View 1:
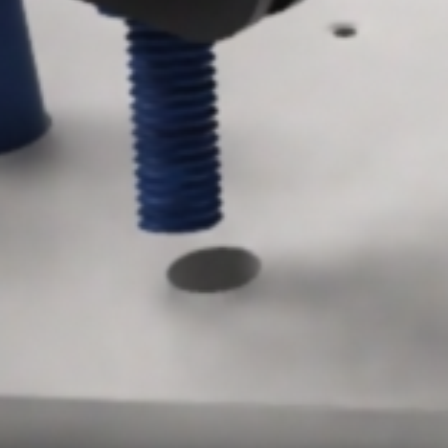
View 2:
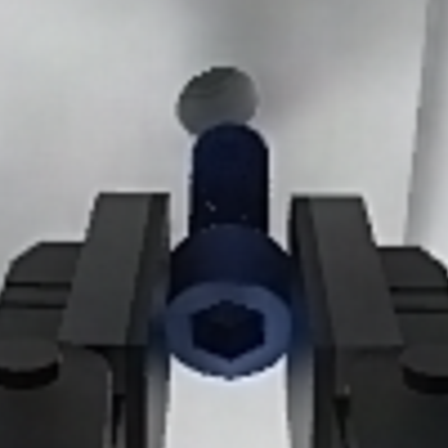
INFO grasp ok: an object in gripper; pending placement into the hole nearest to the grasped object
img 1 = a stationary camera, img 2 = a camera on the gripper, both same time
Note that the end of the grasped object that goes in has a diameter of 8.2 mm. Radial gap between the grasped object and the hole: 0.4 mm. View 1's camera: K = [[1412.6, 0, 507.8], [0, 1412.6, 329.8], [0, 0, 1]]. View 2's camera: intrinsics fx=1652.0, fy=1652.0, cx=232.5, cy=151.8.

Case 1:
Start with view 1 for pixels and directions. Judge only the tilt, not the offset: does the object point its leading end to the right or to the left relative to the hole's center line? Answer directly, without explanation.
left
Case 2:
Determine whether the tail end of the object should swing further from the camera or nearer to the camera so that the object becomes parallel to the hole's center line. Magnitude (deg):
11.9° nearer
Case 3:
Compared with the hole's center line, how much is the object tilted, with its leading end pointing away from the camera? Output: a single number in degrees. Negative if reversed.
-11.9
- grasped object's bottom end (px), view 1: [180, 223]
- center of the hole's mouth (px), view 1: [214, 268]
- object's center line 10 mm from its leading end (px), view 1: [175, 122]
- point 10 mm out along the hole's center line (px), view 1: [201, 177]
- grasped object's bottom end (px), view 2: [229, 151]
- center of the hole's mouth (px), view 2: [218, 103]
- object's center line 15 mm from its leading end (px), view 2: [229, 240]
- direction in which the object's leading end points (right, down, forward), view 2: [0.00, -0.60, 0.80]
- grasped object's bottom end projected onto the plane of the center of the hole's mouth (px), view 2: [219, 123]
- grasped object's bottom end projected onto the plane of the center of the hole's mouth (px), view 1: [187, 268]
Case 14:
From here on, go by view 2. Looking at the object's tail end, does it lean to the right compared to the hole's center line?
no
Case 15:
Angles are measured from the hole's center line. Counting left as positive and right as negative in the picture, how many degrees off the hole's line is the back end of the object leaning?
12.1°
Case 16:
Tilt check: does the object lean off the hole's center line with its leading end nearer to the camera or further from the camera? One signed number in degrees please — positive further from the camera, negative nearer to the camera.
+4.7
